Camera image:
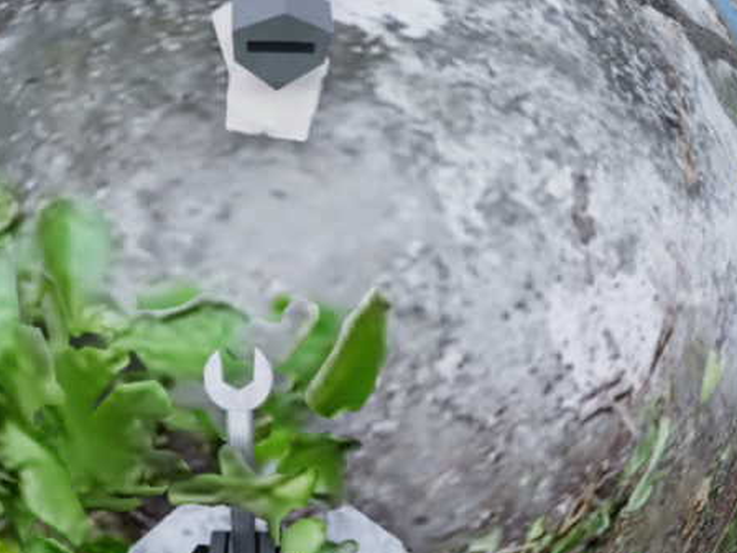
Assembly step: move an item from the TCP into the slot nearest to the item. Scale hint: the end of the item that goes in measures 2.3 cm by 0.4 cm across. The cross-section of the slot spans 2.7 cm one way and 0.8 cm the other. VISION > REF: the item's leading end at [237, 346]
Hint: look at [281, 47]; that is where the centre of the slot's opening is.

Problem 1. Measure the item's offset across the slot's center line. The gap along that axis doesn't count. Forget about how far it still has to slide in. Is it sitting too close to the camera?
Yes
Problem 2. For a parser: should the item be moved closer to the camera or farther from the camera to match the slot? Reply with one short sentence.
It should be moved farther from the camera.
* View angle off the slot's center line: 53°
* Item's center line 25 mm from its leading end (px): [239, 421]
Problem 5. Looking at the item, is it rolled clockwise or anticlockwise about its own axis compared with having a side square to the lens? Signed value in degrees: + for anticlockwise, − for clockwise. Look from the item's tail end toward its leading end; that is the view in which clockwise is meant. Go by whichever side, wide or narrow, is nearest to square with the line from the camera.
4
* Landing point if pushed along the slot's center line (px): [236, 37]
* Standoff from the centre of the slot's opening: 116.1 mm
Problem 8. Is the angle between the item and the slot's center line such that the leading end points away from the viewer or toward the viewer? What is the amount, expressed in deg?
0°
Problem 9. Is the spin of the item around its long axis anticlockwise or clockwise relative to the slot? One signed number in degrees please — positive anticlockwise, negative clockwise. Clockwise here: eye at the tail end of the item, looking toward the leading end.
1
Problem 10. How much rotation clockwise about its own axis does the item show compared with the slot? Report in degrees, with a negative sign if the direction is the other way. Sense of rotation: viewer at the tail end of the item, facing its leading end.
-1
